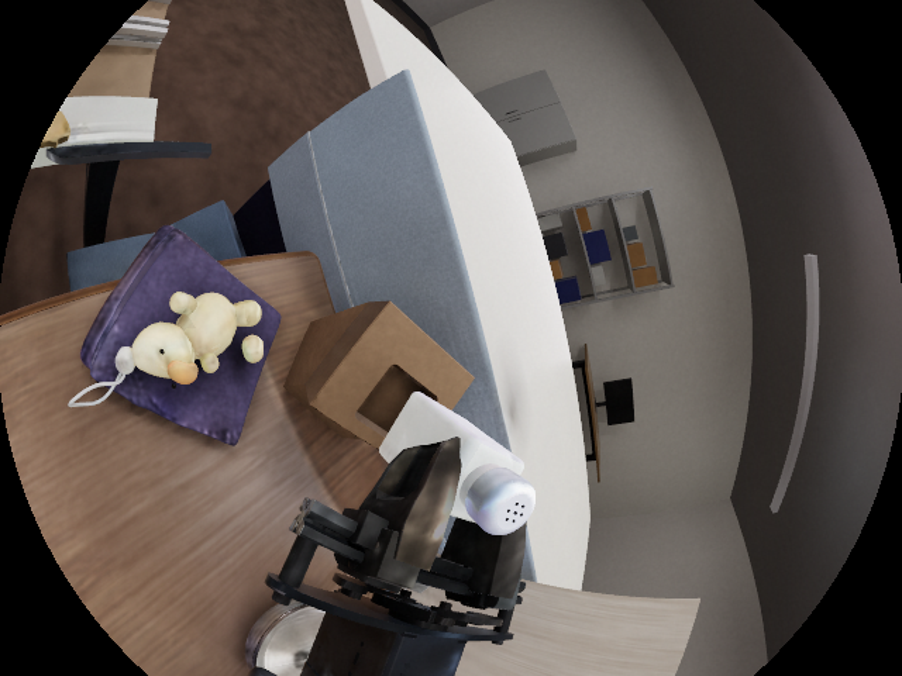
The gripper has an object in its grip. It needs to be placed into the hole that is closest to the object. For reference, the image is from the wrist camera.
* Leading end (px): [423, 435]
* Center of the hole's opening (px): [398, 407]
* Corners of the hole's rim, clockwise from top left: [393, 361], [439, 398], [402, 448], [352, 416]
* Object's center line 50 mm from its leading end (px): [473, 478]
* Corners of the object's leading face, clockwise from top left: [413, 389], [465, 420], [432, 475], [376, 449]
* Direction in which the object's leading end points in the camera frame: [-0.44, -0.06, 0.90]
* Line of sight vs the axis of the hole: 26.4°
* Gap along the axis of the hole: 29 mm
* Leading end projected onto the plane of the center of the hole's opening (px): [402, 417]

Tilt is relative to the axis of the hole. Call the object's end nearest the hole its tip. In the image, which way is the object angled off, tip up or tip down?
Tip down

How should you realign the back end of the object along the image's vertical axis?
Tilt it down

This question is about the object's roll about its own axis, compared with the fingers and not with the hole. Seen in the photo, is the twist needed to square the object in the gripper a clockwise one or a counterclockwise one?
It's a clockwise twist.

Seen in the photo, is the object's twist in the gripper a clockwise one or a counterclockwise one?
It's a counterclockwise twist.

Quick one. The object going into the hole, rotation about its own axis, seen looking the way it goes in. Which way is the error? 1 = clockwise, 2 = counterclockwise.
2

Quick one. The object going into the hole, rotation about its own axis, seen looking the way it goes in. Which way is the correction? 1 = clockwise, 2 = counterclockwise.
1

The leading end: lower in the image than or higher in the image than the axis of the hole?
Lower

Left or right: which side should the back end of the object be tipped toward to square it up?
Right

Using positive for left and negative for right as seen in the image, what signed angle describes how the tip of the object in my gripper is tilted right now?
-2.8°
